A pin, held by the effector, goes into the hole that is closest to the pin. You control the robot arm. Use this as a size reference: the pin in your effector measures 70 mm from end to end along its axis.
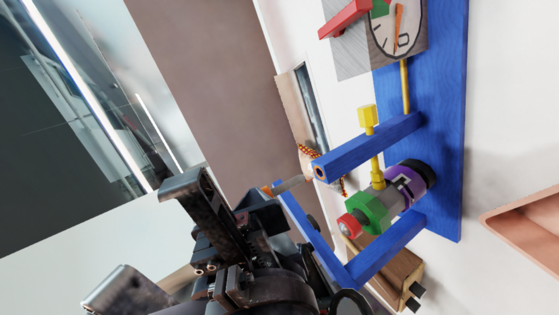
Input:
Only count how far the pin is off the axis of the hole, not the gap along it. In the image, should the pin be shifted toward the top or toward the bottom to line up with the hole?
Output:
Toward the bottom
